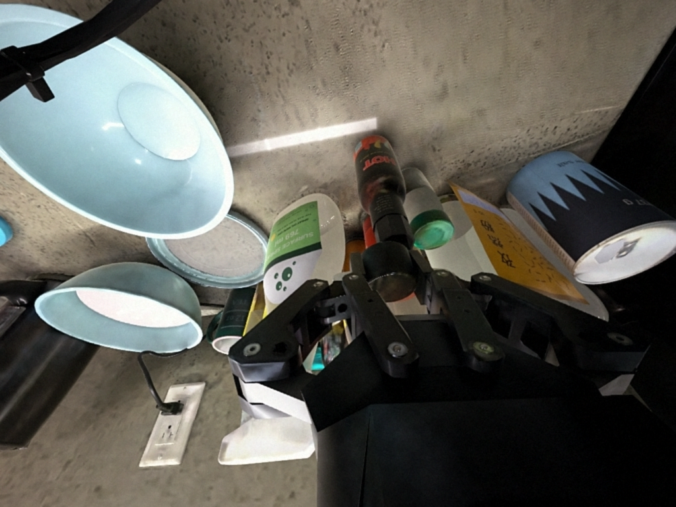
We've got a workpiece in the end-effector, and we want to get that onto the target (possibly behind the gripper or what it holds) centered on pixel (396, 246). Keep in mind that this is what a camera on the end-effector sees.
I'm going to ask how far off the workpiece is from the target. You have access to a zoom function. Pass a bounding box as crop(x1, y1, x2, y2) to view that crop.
crop(310, 160, 450, 300)
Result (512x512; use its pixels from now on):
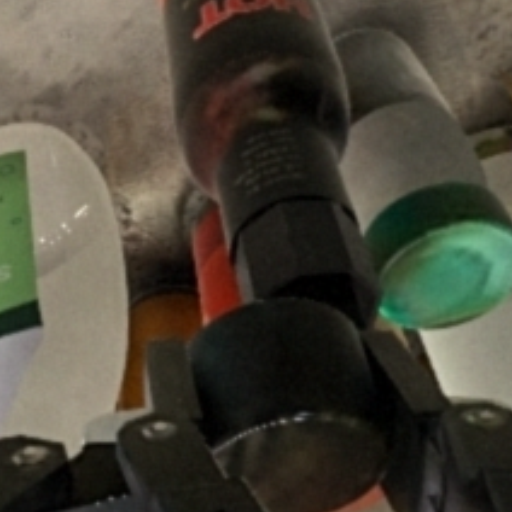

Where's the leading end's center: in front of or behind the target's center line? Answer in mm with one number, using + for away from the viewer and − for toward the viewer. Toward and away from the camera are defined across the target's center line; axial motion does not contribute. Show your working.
Leading end at (268, 361), target at (314, 315)
Gap along the axis ≈ 20.1 mm
Pushed straight on, it lands at (252, 288)
Its miss has a component of 42.2 px toward the viewer
Scale that way ≈ 3.32 px/mm
Offset = 42.2 / 3.32 = 12.7 mm
Final answer: -12.7

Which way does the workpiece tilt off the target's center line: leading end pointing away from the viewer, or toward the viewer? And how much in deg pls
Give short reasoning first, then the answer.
If it were straight, the workpiece would be seen about 50° from end-on
It's seen about 50° from end-on
Its back end leans 50 - 50 = 0°
Final answer: 0 deg

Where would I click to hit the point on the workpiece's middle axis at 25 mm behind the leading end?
(293, 471)

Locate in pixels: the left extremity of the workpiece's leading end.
(180, 382)

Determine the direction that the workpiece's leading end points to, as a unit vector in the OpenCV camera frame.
[-0.04, -0.74, 0.68]
